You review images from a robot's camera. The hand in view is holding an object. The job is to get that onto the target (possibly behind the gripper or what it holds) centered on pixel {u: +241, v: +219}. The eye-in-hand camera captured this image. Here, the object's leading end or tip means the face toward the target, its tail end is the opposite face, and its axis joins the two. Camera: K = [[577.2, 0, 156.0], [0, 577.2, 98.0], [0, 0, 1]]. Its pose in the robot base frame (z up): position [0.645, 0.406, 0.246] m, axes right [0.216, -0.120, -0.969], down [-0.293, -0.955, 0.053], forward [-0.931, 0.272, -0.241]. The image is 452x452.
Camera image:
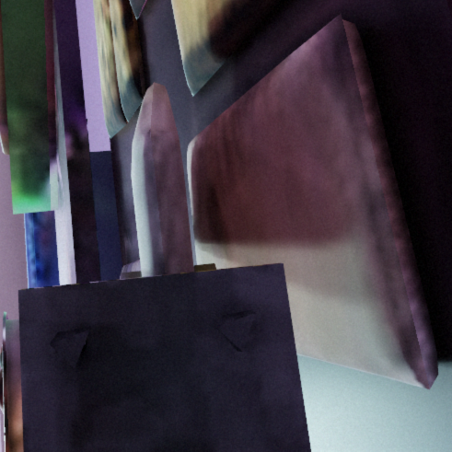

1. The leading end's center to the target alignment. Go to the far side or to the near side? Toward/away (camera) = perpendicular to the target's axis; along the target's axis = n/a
Far side

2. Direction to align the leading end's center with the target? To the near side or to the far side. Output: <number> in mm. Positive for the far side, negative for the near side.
8
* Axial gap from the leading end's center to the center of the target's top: 25 mm

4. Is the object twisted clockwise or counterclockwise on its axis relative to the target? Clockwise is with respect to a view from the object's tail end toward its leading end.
Clockwise

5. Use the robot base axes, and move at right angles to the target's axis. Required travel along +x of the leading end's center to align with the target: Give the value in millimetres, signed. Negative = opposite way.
-8

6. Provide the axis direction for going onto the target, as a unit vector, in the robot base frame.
[0.00, 0.00, -1.00]

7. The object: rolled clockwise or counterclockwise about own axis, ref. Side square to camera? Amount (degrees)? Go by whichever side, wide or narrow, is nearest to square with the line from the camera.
18° clockwise
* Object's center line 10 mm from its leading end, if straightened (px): (158, 227)

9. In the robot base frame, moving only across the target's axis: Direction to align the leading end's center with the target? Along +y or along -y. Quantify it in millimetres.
0 mm

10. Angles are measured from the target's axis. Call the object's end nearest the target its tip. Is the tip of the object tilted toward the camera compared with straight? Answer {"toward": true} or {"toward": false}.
{"toward": true}

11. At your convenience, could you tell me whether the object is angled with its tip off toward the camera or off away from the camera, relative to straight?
Toward
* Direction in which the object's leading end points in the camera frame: [0.99, -0.10, -0.01]
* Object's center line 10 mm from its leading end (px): (158, 226)
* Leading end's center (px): (185, 224)

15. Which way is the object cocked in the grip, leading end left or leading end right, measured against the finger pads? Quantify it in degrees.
90° right

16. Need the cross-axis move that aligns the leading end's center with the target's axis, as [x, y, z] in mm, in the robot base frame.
[-8.2, -0.2, 0.0]
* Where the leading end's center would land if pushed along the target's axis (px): (248, 217)

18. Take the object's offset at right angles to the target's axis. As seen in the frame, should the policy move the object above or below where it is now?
Below

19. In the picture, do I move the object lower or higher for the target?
Move it lower in the picture.
